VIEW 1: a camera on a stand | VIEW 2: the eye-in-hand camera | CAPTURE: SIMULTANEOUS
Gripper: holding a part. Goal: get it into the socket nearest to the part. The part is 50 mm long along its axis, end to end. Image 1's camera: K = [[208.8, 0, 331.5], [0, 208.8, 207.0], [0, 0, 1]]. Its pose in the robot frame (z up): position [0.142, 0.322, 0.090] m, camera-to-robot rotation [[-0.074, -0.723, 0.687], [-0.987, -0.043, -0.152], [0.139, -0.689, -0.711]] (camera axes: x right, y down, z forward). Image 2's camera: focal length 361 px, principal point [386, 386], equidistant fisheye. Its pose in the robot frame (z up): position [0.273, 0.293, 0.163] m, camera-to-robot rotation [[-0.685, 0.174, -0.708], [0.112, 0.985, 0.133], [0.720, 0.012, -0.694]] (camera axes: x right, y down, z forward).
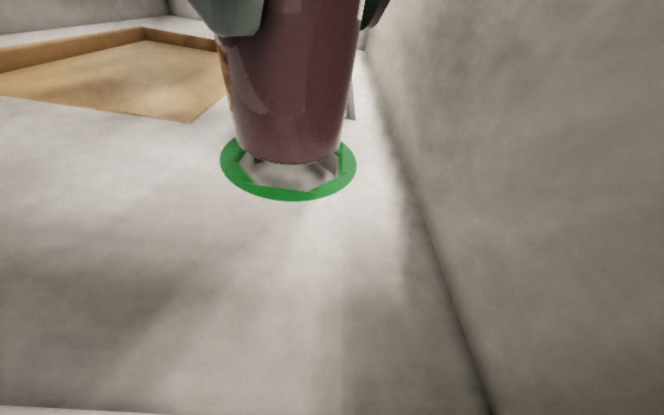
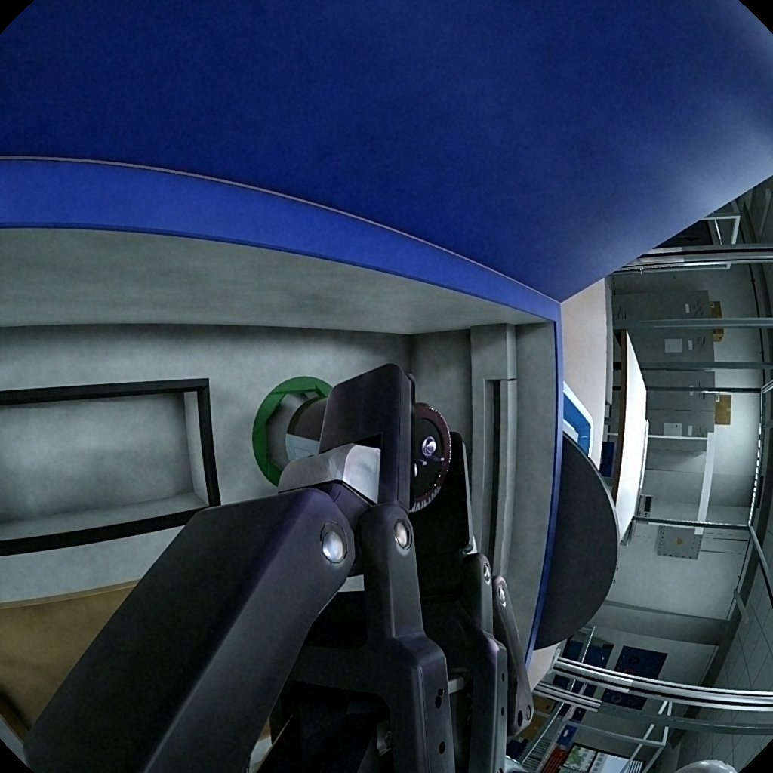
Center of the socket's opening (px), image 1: [292, 155]
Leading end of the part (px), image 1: [290, 138]
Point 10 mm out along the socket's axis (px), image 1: [292, 126]
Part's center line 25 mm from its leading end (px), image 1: [289, 34]
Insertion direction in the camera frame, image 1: [-0.14, 0.69, 0.71]
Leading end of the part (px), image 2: [320, 438]
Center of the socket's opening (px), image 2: [305, 435]
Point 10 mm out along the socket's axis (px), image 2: [321, 438]
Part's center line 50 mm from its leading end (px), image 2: [432, 461]
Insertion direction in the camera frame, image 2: [-0.72, -0.01, 0.69]
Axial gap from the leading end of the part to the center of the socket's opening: 7 mm
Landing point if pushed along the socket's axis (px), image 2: [309, 435]
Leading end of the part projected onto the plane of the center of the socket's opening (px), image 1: [290, 158]
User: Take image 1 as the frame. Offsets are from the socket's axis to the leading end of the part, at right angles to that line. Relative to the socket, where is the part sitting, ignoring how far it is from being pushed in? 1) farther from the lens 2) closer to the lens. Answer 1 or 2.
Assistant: 2
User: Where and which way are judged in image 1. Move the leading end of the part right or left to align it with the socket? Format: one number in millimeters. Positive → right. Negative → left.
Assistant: 1
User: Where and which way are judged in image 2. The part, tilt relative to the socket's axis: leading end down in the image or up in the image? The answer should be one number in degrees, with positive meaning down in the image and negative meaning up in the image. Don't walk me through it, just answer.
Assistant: 0
